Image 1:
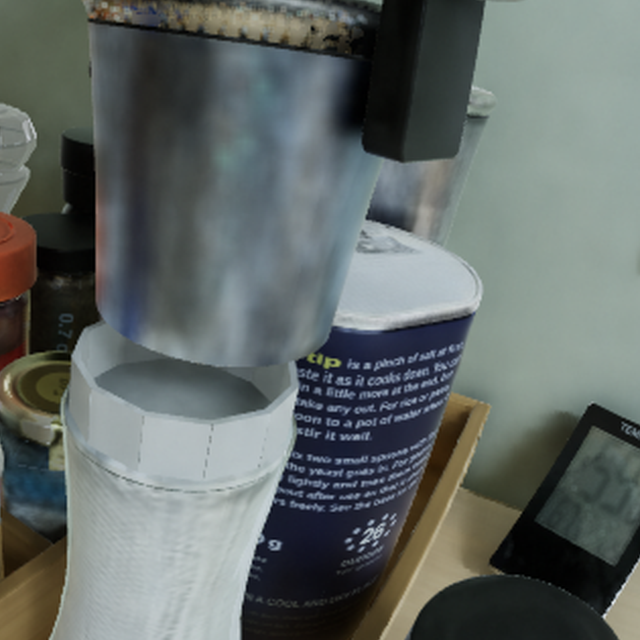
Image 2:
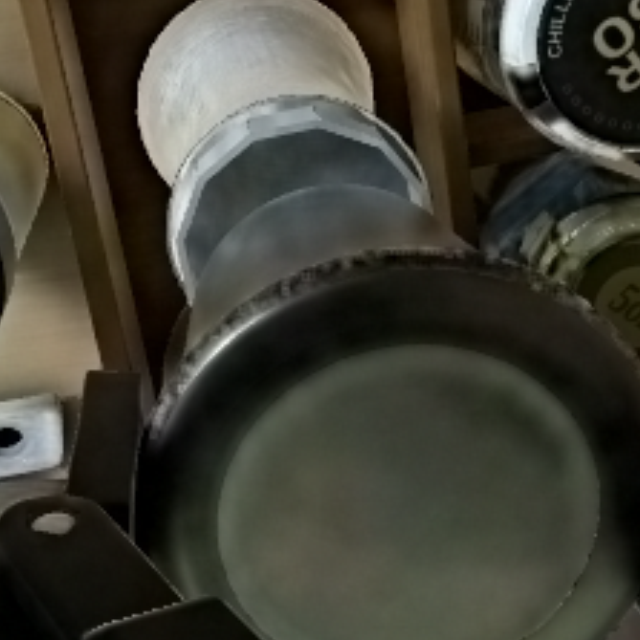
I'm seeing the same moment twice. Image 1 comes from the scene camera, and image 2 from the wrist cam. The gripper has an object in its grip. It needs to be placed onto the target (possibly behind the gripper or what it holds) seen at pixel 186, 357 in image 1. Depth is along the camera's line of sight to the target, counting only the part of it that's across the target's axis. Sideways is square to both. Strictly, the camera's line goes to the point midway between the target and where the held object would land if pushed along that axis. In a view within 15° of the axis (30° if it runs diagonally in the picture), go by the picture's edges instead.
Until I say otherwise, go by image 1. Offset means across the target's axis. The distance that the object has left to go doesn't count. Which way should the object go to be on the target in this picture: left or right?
left
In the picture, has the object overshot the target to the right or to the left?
It has overshot to the right.
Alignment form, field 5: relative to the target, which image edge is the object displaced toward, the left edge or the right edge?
Right edge
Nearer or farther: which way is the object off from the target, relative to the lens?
Farther
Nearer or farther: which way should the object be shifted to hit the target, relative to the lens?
Nearer
